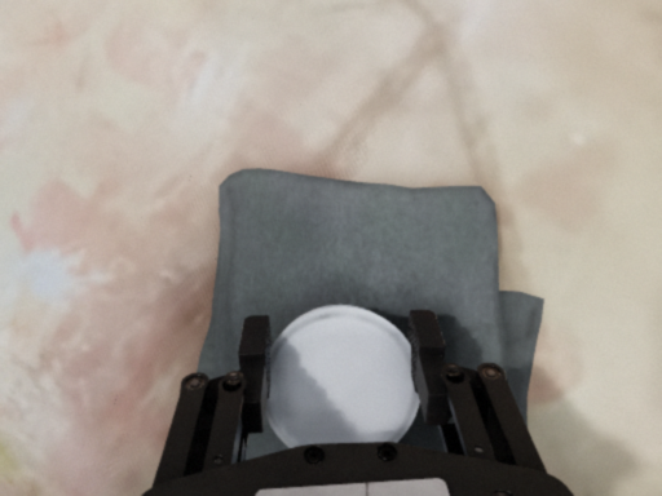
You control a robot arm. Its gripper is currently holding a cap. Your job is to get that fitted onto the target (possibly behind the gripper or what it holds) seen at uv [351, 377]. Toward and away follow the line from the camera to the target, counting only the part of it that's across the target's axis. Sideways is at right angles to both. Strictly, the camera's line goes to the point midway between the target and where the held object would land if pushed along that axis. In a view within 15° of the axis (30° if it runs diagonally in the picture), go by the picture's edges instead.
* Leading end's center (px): (339,377)
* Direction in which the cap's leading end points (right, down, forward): [-0.03, -0.05, 1.00]
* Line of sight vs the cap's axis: 17°
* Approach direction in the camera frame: [0.23, -0.10, 0.97]
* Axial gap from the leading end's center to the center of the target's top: 15.5 mm
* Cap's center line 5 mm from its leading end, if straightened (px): (336,382)
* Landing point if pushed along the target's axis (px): (348,362)

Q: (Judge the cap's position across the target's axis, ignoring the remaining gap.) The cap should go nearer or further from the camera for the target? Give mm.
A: Further, 4.2 mm.

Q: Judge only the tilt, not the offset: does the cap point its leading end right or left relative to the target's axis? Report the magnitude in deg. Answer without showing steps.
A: 12° left

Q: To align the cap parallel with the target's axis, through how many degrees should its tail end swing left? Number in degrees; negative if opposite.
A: 12

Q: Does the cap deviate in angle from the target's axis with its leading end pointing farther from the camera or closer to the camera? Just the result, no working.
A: Farther

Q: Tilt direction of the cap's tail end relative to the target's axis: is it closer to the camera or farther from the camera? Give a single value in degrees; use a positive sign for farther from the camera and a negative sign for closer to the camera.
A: -10
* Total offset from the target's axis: 5.5 mm
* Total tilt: 16°
